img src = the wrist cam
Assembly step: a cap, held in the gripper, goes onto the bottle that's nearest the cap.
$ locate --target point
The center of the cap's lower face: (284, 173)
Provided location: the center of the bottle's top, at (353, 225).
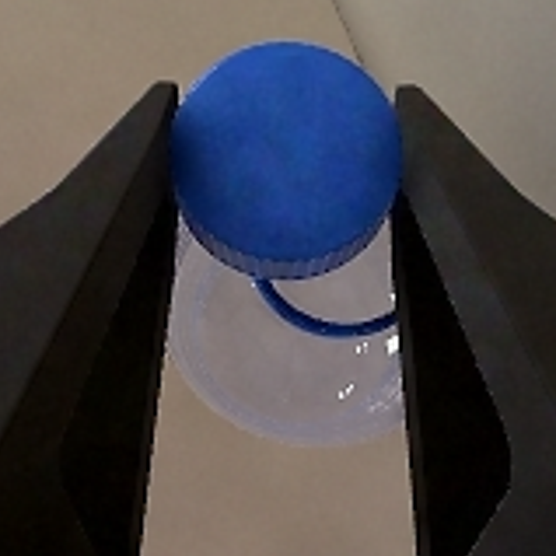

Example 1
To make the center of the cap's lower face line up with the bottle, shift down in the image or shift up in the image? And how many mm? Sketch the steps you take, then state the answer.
Lower end at (284, 173), bottle at (353, 225)
Gap along the axis ≈ 6.4 mm
Pushed straight on, it lands at (282, 185)
Its miss has a component of 40.7 px up in the image
Scale that way ≈ 6.85 px/mm
Offset = 40.7 / 6.85 = 5.9 mm
Answer: 5.9 mm down
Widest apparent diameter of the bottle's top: 185 px
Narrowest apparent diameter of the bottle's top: 174 px
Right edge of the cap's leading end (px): (395, 171)
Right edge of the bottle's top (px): (445, 222)
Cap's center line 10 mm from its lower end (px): (286, 151)
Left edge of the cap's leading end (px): (173, 171)
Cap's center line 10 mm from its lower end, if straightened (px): (287, 151)
